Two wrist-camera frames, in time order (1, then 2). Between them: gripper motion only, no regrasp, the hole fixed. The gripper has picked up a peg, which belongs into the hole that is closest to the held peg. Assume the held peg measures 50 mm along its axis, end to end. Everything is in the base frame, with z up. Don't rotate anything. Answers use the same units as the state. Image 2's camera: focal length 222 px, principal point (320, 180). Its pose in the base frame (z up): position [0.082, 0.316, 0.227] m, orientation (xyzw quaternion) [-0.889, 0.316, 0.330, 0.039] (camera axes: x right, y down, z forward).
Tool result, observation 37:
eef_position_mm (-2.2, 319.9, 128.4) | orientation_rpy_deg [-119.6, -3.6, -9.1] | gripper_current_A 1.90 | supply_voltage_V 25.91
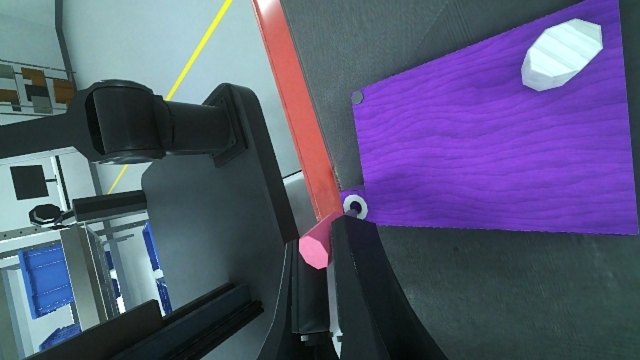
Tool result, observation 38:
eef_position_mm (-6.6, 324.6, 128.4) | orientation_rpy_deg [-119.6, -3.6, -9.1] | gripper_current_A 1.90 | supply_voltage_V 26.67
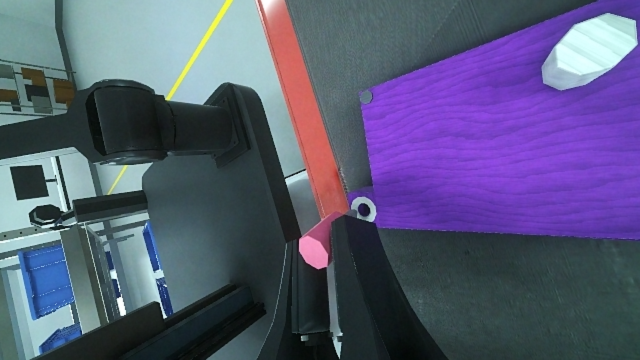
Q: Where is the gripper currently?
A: (-6.6, 324.6, 128.4)
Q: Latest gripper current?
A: 1.90 A
